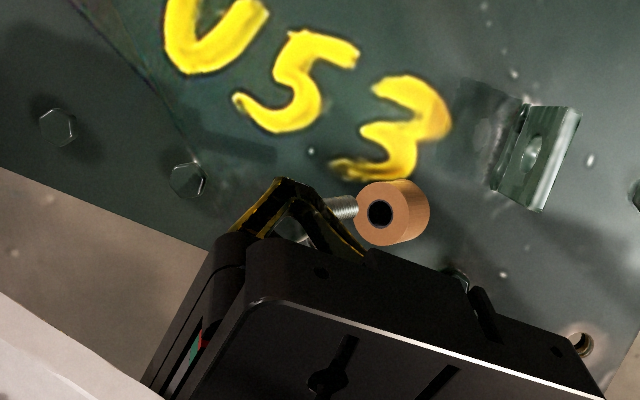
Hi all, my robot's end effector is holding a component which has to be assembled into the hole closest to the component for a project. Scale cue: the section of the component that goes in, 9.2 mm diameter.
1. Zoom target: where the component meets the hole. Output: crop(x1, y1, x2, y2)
crop(310, 150, 420, 260)
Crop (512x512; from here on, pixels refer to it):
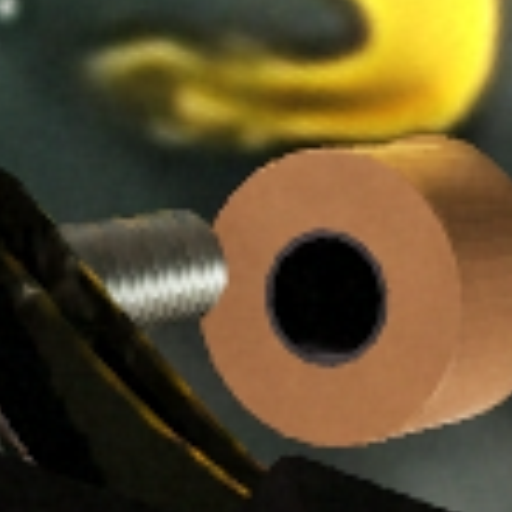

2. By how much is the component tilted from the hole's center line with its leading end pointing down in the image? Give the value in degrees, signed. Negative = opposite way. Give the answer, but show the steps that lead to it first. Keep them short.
Leading end at (184, 265)
10 mm back along its center line: (111, 278)
If it were straight, that would be at (119, 271)
The difference has a component of 5.4 px down in the image
At about 12.73 px/mm, that's 5.4 / 12.73 = 0.4 mm
Its back end leans asin(0.4 / 10) = 2° that way, so its leading end points up in the image
Answer: -2

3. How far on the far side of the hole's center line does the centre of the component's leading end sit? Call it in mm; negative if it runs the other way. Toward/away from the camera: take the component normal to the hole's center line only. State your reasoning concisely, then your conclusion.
Leading end at (184, 265), hole at (325, 298)
Gap along the axis ≈ 27.2 mm
Pushed straight in, it lands at (335, 249)
Its miss has a component of 16.2 px toward the camera
Scale that way ≈ 9.84 px/mm
Offset = 16.2 / 9.84 = 1.6 mm
Answer: -1.6

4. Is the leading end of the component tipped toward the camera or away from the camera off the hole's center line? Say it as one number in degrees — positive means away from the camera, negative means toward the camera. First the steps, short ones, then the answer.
Leading end at (184, 265)
10 mm back along its center line: (111, 278)
If it were straight, that would be at (119, 271)
The difference has a component of 9.7 px away from the camera
At about 10.79 px/mm, that's 9.7 / 10.79 = 0.9 mm
Its back end leans asin(0.9 / 10) = 5° that way, so its leading end points toward the camera
Answer: -5
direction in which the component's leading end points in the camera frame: [0.62, -0.09, 0.78]
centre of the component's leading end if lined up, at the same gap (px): (173, 318)
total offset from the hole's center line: 4.6 mm
